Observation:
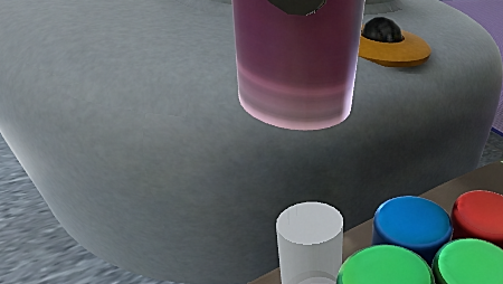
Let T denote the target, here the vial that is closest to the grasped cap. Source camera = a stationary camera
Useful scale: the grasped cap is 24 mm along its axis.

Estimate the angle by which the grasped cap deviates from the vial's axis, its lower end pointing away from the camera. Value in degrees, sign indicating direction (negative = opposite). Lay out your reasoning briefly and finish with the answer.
If it were straight, the grasped cap would be seen about 65° from end-on
It's seen about 59° from end-on
Its top leans 65 - 59 = 6° towards the camera, so its lower end points away from the camera
Final answer: 6

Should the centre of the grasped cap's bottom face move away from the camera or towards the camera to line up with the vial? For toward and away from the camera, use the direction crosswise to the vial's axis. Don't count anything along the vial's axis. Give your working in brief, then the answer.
Lower end at (297, 100), vial at (310, 222)
Gap along the axis ≈ 25.4 mm
Pushed straight on, it lands at (302, 219)
Its miss has a component of 3.1 px away from the camera
Scale that way ≈ 3.37 px/mm
Offset = 3.1 / 3.37 = 0.9 mm
Final answer: towards

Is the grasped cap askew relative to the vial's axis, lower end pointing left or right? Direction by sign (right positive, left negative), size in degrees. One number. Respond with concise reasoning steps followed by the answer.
Lower end at (297, 100)
10 mm back along its center line: (299, 40)
If it were straight, that would be at (294, 37)
The difference has a component of 4.8 px right
At about 7.31 px/mm, that's 4.8 / 7.31 = 0.7 mm
Its top leans asin(0.7 / 10) = 4° that way, so its lower end points left
Final answer: -4
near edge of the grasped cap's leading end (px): (297, 130)
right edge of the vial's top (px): (343, 220)
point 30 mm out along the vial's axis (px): (306, 75)
